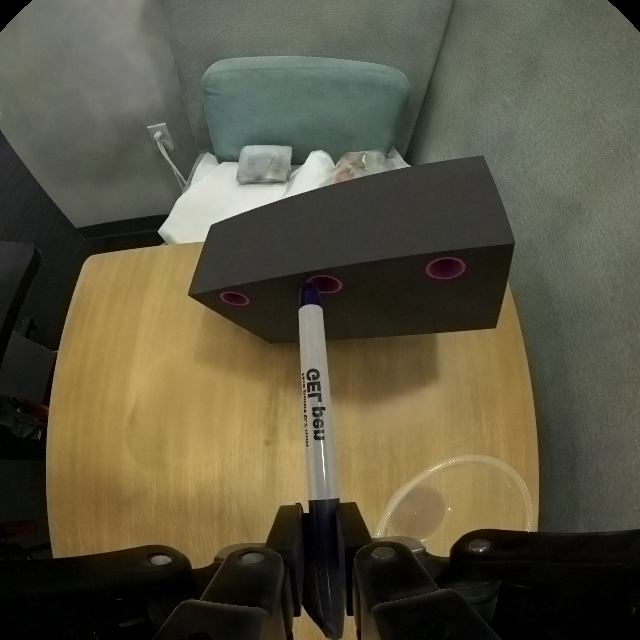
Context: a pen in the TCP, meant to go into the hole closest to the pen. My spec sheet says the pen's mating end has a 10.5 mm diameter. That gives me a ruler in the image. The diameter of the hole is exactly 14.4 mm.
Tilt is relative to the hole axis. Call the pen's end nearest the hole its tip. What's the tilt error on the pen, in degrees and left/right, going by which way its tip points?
8° left

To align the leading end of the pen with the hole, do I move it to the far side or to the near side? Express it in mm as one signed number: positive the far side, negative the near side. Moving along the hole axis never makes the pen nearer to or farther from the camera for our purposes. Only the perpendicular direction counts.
0.7

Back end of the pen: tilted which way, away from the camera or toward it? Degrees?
Toward the camera, 11°
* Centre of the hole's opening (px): (324, 284)
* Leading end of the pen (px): (308, 285)
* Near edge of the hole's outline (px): (325, 276)
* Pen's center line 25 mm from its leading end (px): (311, 332)
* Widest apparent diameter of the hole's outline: 31 px
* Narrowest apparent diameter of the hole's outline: 15 px
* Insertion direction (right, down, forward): [0.10, -0.92, 0.37]
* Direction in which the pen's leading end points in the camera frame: [-0.07, -0.84, 0.54]
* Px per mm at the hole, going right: 2.1
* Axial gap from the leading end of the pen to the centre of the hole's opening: 1.8 mm
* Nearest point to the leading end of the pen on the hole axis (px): (323, 288)
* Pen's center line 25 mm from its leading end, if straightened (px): (302, 336)
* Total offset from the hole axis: 6.9 mm
